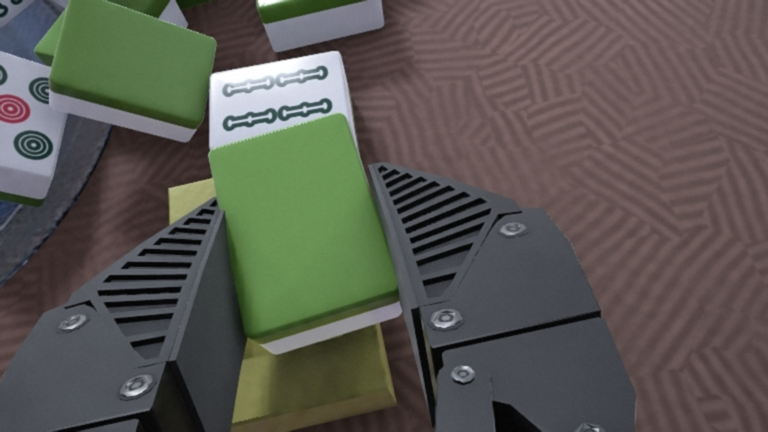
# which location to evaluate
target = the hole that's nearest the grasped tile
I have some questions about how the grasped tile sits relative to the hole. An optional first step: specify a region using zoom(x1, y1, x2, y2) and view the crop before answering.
zoom(90, 2, 520, 432)
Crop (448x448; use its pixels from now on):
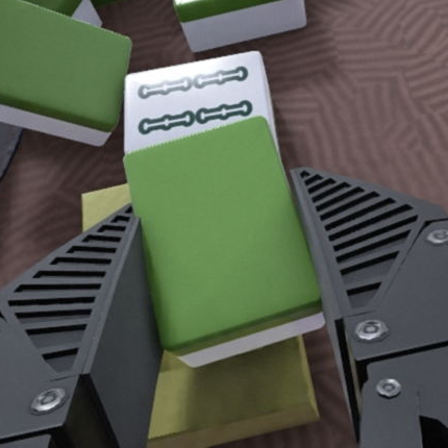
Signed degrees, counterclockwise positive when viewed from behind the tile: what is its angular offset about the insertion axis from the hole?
+4.9
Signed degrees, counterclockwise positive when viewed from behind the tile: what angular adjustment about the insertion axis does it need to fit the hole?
-4.9
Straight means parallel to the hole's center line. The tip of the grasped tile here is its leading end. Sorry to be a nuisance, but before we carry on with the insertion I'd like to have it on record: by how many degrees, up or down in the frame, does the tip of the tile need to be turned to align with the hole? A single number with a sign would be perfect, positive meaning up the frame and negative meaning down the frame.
-4.6°
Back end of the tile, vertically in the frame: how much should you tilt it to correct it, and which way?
4.6°, up
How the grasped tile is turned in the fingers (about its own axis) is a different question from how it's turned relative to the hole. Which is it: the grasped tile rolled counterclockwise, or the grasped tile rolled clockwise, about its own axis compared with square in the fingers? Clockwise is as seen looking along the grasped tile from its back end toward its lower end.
counterclockwise
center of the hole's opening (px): (190, 277)
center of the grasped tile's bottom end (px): (234, 258)
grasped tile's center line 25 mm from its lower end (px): (217, 221)
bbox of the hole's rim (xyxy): [122, 189, 267, 378]
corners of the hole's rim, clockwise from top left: (122, 216), (239, 189), (267, 347), (133, 378)
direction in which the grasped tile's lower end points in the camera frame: [0.04, 0.39, 0.92]
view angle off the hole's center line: 27.7°
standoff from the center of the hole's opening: 13 mm
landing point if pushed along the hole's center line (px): (244, 276)
